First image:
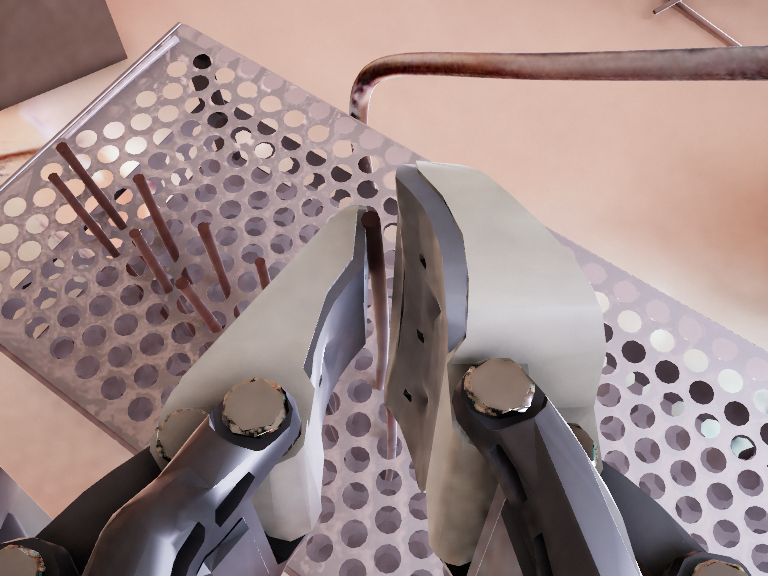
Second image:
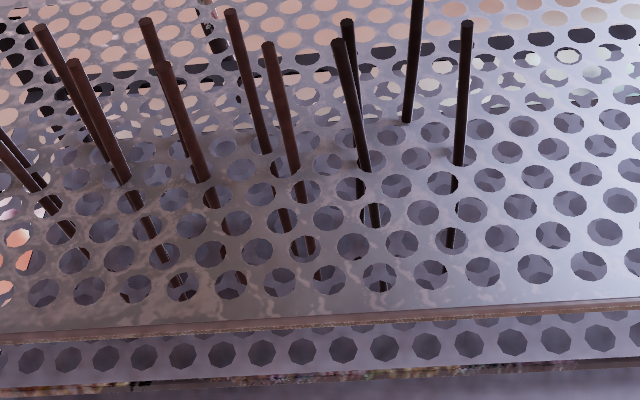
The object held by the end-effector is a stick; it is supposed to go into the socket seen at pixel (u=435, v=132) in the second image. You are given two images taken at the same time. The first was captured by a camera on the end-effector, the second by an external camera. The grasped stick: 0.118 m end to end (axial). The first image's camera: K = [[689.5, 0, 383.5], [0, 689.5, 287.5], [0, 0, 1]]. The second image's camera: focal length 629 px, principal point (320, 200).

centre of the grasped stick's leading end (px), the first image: (379, 386)
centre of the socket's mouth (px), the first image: (390, 412)
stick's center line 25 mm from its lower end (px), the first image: (378, 366)
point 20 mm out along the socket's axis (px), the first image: (390, 394)
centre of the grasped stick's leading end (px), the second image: (406, 119)
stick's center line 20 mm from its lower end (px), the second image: (408, 67)
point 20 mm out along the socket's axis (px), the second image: (437, 77)
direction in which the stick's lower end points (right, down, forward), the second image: [0.08, 0.56, 0.82]
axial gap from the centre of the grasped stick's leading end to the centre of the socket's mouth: 0.8 mm
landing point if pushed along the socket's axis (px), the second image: (406, 121)
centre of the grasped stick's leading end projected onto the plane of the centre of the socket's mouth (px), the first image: (380, 387)

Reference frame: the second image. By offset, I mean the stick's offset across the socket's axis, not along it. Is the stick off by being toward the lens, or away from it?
Away from the lens, 4.0 mm.

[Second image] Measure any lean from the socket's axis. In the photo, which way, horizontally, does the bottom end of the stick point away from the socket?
Left

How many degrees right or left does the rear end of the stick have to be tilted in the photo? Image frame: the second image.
1.9° left.

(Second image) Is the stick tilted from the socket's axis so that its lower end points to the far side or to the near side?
far side

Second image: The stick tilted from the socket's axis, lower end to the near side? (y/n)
no

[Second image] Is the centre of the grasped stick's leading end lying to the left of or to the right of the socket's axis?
left

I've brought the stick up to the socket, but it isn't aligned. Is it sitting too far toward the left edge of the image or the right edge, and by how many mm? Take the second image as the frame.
The left edge, 7.9 mm
